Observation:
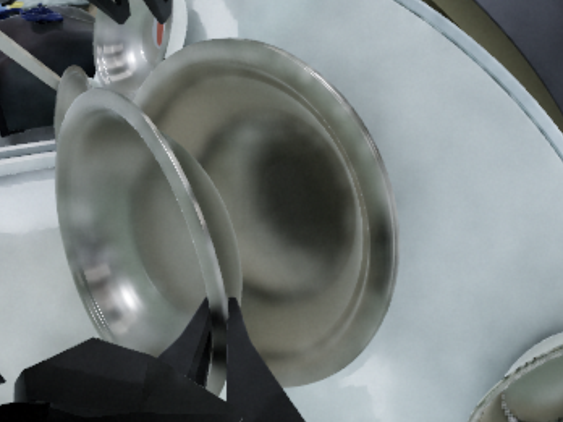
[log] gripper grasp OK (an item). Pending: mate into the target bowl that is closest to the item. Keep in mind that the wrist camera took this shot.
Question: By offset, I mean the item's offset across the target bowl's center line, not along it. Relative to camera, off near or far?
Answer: Far
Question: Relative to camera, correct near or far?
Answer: Near
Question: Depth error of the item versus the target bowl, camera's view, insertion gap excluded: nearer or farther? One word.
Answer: farther
